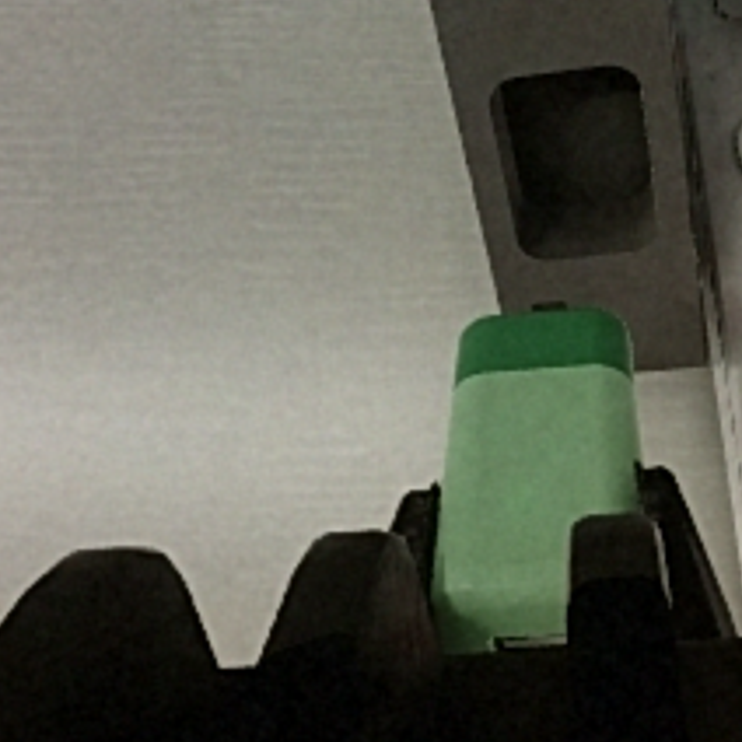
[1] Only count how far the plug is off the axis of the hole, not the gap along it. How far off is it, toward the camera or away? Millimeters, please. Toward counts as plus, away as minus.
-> -9.4 mm

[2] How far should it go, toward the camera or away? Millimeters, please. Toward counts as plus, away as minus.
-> +9.4 mm

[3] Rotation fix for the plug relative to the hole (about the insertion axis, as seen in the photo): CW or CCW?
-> CCW

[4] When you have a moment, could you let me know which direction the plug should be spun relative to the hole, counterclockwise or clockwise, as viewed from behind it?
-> Counterclockwise

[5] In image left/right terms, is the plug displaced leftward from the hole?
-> Yes

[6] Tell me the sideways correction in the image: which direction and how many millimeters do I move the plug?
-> Right, 4.4 mm

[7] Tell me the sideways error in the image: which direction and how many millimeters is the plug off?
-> Left, 4.4 mm
